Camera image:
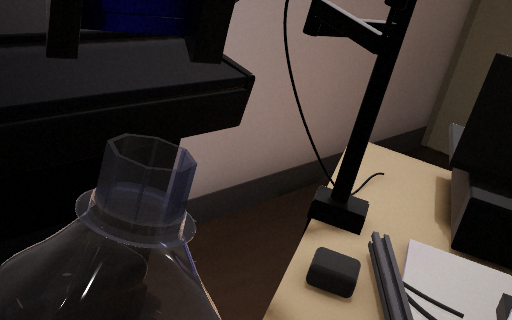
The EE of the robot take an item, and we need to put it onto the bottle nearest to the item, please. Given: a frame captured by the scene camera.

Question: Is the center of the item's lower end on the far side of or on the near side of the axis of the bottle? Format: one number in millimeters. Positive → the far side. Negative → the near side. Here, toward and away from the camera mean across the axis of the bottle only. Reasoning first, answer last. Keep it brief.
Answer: Bottom at x=133, y=32, bottle at x=152, y=151
Gap along the axis ≈ 29.1 mm
Pushed straight on, it lands at x=108, y=138
Its miss has a component of 2.2 px to the far side
Scale that way ≈ 1.37 px/mm
Offset = 2.2 / 1.37 = 1.6 mm
Answer: +1.6
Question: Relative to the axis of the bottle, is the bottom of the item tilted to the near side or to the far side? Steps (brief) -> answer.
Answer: If it were straight, the item would be seen about 76° from end-on
It's seen about 89° from end-on
Its top leans 89 - 76 = 13° to the far side, so its bottom points to the near side
Answer: near side
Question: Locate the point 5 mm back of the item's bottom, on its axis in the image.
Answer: x=134, y=11
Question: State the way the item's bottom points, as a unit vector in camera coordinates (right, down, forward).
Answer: [-0.07, 0.99, 0.15]
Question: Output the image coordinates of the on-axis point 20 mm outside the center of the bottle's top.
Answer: x=170, y=79
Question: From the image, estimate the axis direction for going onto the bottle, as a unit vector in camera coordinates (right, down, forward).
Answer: [-0.27, 0.90, 0.34]
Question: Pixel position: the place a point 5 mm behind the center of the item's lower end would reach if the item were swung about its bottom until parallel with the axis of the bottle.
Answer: x=138, y=12
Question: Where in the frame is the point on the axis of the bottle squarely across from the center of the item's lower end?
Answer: x=179, y=45
